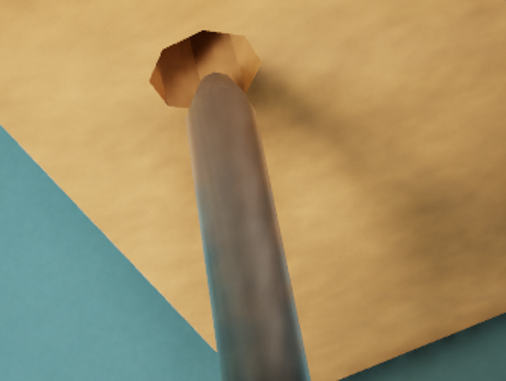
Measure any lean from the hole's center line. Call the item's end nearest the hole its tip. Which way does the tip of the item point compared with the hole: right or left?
Right
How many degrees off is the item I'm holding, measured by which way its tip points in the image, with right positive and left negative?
3.1°
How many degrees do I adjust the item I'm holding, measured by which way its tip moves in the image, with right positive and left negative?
-3.1°
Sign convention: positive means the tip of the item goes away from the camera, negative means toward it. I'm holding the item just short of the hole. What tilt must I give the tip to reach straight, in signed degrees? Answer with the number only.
-11.0
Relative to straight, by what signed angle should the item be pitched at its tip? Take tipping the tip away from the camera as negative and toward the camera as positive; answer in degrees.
+11.0°
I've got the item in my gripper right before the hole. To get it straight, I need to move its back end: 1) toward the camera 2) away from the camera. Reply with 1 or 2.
2
